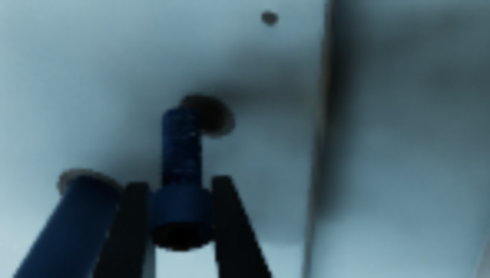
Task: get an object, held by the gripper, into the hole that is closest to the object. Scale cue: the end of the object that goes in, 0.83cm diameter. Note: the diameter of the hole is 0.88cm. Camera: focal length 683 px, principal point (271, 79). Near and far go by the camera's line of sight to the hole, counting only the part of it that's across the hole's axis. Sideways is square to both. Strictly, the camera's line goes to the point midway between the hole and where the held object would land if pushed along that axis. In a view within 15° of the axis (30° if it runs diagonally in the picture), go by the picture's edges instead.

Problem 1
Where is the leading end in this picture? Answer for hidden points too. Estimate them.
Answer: (181, 116)
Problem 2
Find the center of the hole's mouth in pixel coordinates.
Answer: (206, 116)
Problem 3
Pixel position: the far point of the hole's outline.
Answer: (200, 128)
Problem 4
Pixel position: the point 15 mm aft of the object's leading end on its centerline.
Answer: (181, 176)
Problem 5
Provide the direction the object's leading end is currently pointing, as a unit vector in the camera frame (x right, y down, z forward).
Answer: [-0.09, -0.77, 0.63]
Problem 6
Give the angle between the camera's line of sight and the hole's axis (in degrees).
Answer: 47
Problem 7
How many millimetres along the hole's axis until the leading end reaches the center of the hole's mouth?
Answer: 3 mm
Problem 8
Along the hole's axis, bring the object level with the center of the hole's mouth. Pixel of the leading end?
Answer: (186, 106)
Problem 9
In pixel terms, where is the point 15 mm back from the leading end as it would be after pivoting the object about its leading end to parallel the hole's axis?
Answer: (155, 167)
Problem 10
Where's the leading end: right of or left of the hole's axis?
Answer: Left
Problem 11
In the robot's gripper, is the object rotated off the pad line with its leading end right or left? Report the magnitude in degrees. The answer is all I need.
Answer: 0 degrees
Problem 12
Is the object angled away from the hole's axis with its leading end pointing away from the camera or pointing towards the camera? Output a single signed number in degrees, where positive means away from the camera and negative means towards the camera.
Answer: -3
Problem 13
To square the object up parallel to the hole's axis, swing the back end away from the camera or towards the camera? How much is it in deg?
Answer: 3 degrees towards
